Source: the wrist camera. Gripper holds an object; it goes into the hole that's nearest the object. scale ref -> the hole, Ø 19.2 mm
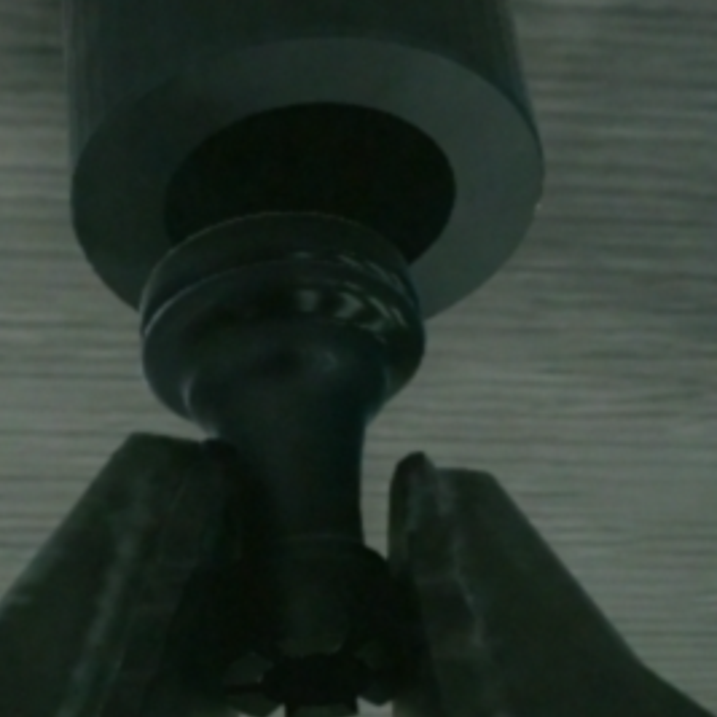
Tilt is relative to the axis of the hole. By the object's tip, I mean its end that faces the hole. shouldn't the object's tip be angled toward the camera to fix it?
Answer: no

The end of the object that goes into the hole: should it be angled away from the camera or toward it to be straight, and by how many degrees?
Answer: Away from the camera, 4°

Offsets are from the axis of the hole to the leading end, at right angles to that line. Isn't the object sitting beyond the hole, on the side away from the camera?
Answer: No

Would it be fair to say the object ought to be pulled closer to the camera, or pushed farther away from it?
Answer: pushed

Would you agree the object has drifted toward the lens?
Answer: Yes

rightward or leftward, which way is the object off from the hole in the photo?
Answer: leftward

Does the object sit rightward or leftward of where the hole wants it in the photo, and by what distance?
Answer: Leftward, 2.8 mm

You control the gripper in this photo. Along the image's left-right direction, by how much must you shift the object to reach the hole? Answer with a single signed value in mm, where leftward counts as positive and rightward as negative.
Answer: -2.8 mm
